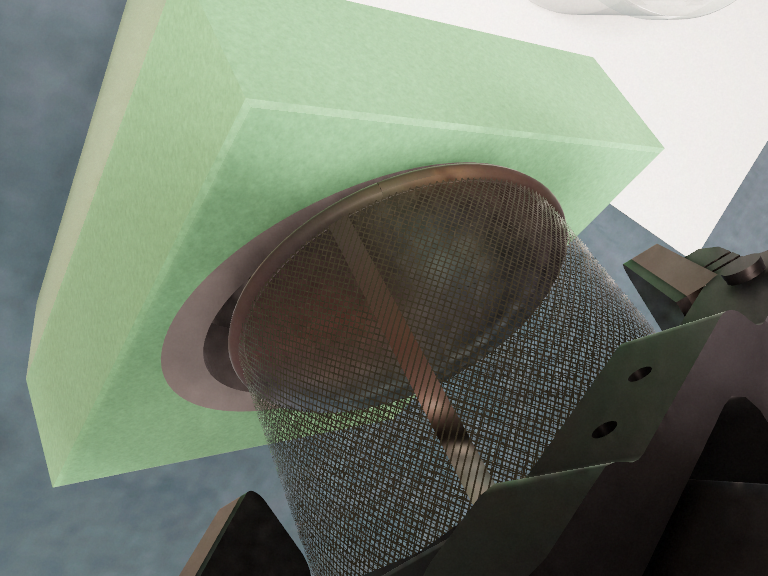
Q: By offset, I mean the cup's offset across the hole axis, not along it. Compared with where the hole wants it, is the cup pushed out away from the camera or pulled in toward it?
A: Pulled in

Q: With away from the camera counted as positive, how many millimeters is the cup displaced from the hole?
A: -15 mm

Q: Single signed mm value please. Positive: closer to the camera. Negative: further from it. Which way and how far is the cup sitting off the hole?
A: 15

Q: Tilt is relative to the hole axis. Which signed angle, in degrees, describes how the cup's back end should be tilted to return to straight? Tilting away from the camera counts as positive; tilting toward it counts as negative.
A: +9°

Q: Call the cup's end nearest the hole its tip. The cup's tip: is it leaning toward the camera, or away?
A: away

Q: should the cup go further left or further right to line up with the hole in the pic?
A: further left
